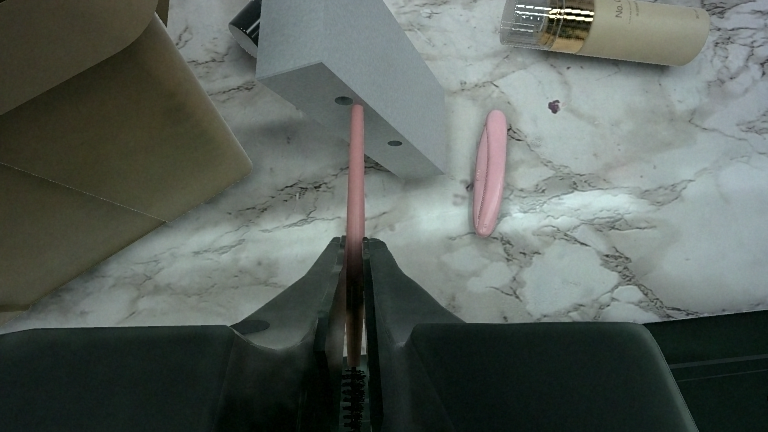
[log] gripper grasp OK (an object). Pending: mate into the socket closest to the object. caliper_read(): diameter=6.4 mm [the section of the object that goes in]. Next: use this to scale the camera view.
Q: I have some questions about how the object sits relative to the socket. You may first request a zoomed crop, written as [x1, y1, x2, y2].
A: [280, 60, 410, 190]
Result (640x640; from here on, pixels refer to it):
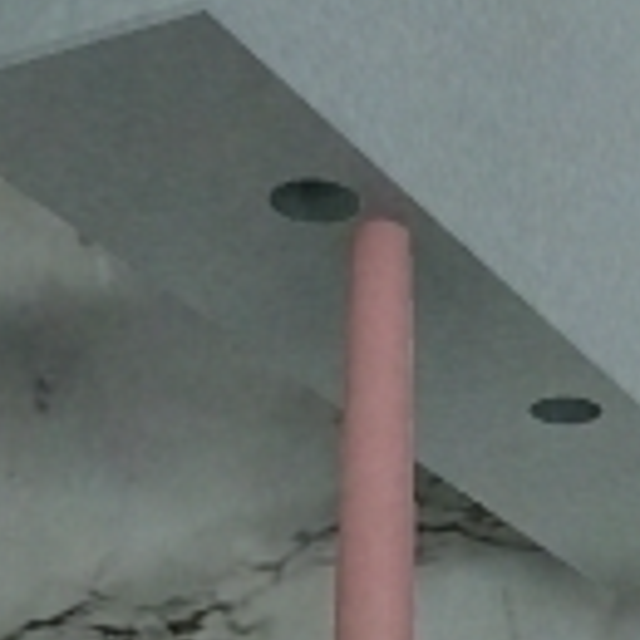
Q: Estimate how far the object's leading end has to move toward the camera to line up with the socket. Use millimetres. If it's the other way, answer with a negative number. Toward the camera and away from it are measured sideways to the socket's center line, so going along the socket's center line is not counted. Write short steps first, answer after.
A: Leading end at [380, 228], socket at [315, 201]
Gap along the axis ≈ 1.1 mm
Pushed straight in, it lands at [380, 216]
Its miss has a component of 10.9 px away from the camera
Scale that way ≈ 6.02 px/mm
Offset = 10.9 / 6.02 = 1.8 mm
Answer: 1.8
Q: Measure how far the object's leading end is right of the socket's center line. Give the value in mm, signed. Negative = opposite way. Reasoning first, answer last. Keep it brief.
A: Leading end at [380, 228], socket at [315, 201]
Gap along the axis ≈ 1.1 mm
Pushed straight in, it lands at [380, 216]
Its miss has a component of 66.0 px right
Scale that way ≈ 12.84 px/mm
Offset = 66.0 / 12.84 = 5.1 mm
Answer: 5.1
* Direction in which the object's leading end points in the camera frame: [0.00, -0.97, 0.22]
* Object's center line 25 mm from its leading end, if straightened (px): [371, 532]
